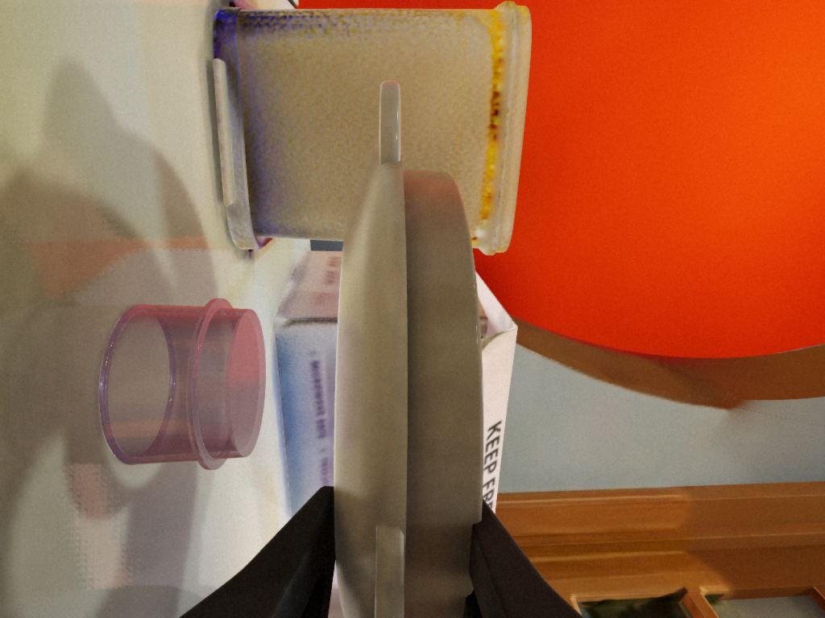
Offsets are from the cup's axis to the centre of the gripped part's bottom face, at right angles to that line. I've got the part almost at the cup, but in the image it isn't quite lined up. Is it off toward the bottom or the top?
bottom
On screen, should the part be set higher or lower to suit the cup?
higher
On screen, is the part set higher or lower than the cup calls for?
lower
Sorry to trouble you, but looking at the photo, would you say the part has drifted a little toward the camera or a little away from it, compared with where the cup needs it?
away
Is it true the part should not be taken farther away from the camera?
Yes
